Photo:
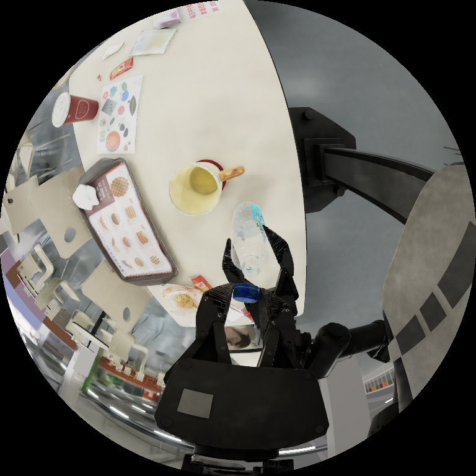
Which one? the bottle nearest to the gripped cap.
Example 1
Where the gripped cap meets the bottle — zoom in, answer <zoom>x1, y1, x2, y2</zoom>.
<zoom>200, 220, 300, 320</zoom>
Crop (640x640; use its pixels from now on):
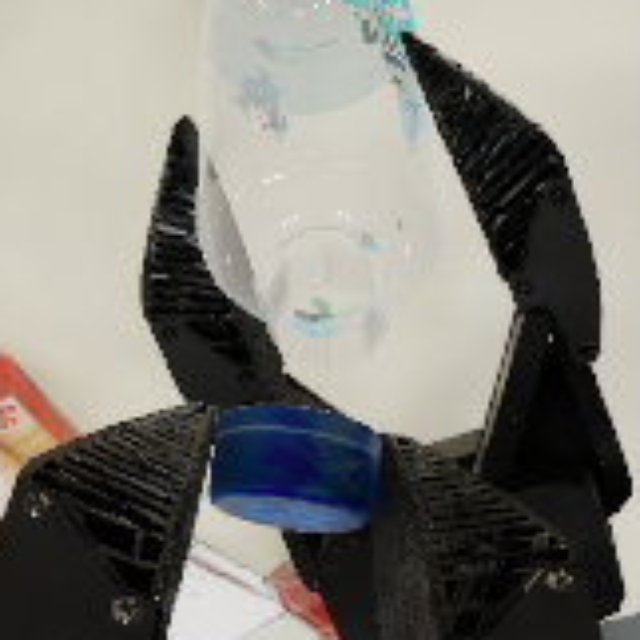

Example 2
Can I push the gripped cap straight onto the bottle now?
Not yet. Swing the gripped cap's tail end 10° to the right and 25° toward the viewer, pivoting on its leading end. Move the gripped cap 6.7 mm to the right. Then slide it straight on.

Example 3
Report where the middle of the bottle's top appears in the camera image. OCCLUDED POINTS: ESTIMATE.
(328, 328)

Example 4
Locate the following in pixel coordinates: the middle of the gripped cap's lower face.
(299, 431)

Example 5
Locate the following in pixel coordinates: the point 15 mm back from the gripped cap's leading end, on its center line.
(288, 507)

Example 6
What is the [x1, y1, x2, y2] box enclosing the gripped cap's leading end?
[218, 403, 381, 455]

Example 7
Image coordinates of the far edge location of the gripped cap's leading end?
(307, 454)

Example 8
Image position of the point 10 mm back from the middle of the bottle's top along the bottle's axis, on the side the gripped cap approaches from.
(331, 361)

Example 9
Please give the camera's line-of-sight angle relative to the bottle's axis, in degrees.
43°

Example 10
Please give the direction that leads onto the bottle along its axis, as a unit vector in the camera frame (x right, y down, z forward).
[0.02, -0.52, 0.86]

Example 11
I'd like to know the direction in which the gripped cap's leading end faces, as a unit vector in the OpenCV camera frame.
[0.16, -0.82, 0.55]

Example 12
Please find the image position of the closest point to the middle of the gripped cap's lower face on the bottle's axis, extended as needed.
(335, 431)

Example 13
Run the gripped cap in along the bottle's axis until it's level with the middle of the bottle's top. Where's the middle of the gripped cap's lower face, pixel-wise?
(296, 328)
